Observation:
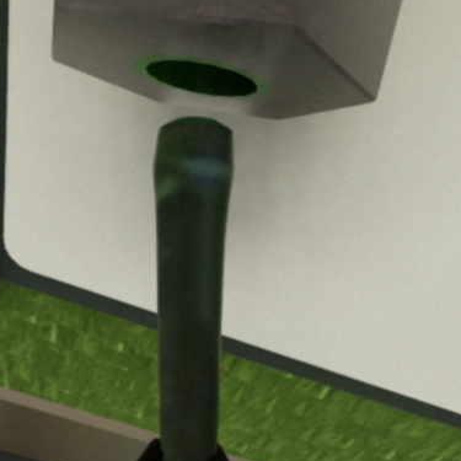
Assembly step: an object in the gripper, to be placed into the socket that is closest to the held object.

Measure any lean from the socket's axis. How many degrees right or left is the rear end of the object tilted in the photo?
9° right.
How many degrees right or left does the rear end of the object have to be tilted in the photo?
9° left.
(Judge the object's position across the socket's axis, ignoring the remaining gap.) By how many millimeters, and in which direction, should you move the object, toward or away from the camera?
5.4 mm toward the camera
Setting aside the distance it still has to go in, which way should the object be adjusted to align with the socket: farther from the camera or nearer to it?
Nearer
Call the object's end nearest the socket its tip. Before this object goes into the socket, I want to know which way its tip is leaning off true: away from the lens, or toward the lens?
Away from the lens
